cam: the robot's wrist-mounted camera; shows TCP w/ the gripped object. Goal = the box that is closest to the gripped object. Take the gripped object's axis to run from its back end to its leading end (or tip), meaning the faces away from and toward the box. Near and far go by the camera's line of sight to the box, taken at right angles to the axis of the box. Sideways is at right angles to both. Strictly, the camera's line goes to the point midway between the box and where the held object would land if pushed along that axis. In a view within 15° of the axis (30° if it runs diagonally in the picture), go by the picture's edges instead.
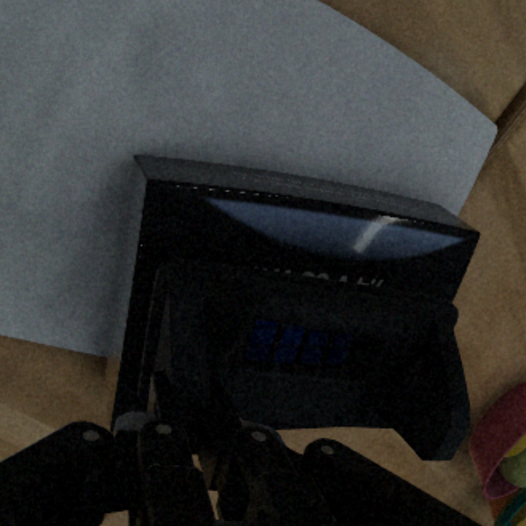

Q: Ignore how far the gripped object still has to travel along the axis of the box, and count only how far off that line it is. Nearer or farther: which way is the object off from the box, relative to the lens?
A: Nearer

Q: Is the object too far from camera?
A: No

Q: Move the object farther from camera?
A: Yes

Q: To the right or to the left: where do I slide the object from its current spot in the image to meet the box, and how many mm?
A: To the right, 5.1 mm

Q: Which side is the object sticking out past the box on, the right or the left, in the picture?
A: left

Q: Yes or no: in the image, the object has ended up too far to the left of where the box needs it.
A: Yes

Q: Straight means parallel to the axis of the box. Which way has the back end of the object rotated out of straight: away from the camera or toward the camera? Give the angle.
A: Toward the camera, 5.9°

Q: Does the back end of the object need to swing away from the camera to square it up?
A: Yes

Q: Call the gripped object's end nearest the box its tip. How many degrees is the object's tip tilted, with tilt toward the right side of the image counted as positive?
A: 3.6°

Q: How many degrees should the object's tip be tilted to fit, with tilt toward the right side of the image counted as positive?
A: -3.6°
